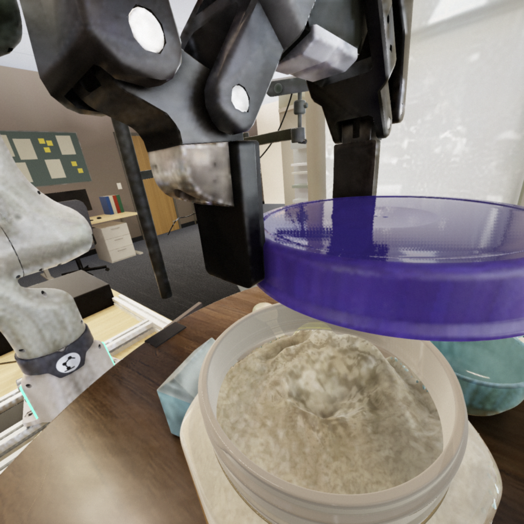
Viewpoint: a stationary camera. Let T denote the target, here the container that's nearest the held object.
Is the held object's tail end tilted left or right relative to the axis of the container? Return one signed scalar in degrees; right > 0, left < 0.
1
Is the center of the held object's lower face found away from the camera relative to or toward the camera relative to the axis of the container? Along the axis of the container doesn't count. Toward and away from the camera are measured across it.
away
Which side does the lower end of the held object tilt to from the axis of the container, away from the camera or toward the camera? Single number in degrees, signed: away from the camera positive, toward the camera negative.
0
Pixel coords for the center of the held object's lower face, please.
x=376, y=255
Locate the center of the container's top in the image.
x=317, y=355
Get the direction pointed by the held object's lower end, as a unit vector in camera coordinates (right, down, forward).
[0.08, 0.92, 0.37]
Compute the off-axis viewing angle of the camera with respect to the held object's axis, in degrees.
69°
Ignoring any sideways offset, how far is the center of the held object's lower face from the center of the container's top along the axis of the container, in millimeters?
32 mm
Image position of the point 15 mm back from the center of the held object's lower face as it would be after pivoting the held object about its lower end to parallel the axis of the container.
x=379, y=215
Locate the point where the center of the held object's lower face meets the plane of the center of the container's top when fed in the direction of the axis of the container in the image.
x=370, y=327
